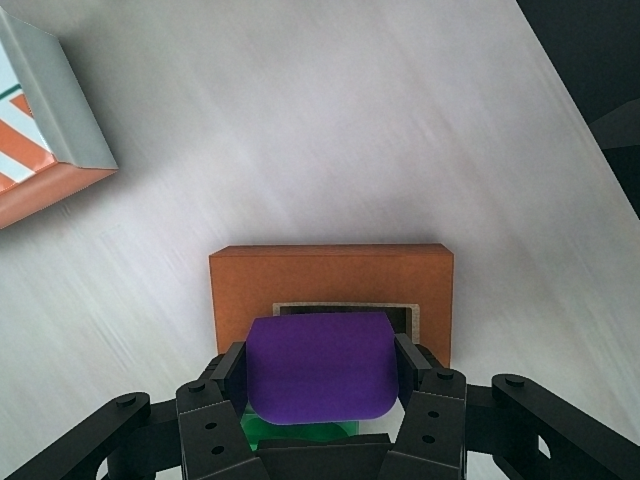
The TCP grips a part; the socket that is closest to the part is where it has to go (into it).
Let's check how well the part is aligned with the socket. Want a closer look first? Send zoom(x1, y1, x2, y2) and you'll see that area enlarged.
zoom(180, 190, 470, 480)
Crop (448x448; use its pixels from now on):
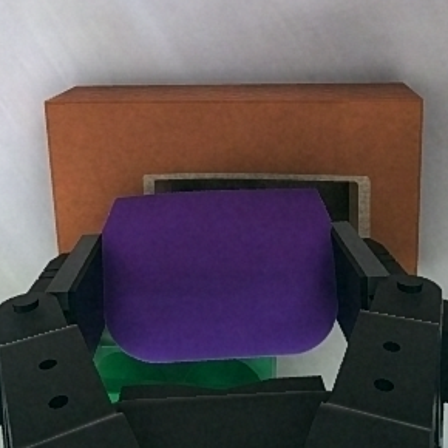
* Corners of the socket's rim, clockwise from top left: [153, 177], [359, 180], [358, 279], [158, 271]
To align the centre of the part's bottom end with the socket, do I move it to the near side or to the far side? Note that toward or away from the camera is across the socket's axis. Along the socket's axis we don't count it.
Near side
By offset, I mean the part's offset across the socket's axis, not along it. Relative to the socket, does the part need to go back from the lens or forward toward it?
Forward toward the lens, 2.4 mm.
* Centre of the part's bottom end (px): [218, 234]
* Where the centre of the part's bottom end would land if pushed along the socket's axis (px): [220, 227]
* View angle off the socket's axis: 27°
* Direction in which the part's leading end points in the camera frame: [-0.02, -0.24, 0.97]
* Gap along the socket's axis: 5.1 mm
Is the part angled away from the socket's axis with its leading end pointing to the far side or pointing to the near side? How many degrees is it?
2° to the near side
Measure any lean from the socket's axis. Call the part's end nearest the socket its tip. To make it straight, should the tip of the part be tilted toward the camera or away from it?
The tip should be tilted 2° away from the camera.
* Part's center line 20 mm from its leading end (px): [219, 273]
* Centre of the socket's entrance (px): [254, 228]
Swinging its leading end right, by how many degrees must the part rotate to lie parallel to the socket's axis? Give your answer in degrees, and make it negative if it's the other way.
9
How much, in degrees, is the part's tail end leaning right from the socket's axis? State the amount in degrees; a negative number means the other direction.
9
